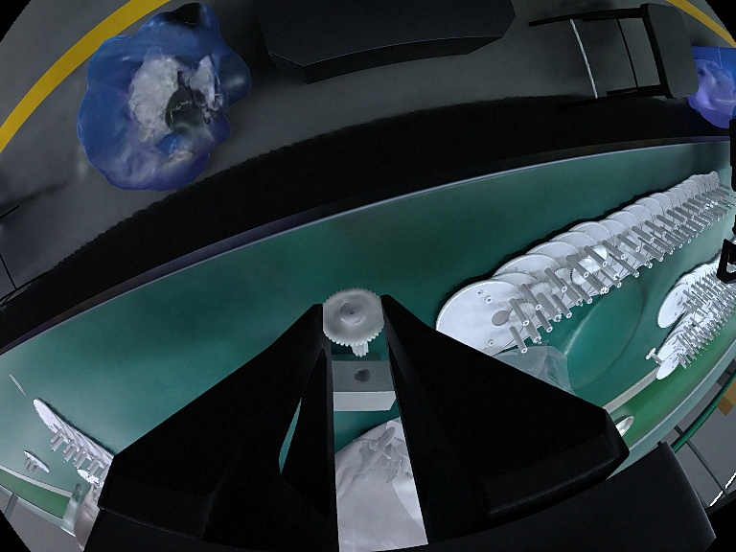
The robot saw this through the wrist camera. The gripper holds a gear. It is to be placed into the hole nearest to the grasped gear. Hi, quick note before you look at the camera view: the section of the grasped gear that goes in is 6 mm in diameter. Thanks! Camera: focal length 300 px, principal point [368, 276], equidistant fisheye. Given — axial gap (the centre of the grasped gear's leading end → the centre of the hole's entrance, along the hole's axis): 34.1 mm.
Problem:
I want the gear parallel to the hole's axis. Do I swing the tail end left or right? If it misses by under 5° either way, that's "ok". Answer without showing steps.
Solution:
Right
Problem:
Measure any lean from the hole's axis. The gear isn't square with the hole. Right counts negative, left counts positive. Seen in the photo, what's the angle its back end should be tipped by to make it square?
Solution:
-9°
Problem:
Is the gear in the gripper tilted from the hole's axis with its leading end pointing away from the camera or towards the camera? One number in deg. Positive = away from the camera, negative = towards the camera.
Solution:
+5
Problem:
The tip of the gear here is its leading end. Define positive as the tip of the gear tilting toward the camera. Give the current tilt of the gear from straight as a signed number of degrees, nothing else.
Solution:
-5
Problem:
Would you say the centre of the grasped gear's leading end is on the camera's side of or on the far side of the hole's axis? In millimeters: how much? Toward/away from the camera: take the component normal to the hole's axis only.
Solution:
Camera's side, 5.1 mm
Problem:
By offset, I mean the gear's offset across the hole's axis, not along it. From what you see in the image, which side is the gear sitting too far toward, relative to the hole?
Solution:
The left
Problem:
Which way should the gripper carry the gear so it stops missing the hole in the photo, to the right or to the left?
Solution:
It should carry it to the right.
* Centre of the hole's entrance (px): [362, 375]
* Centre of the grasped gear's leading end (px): [360, 349]
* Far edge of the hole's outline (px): [363, 367]
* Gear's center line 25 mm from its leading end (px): [352, 315]
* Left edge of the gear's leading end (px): [353, 349]
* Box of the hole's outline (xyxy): [354, 367, 370, 382]
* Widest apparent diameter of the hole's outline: 17 px
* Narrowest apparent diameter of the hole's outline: 15 px
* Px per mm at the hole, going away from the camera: 1.8
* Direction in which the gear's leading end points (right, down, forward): [0.08, 0.63, 0.77]
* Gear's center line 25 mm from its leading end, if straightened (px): [366, 311]
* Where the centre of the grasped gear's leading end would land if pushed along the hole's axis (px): [355, 383]
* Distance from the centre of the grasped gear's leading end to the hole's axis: 5.6 mm
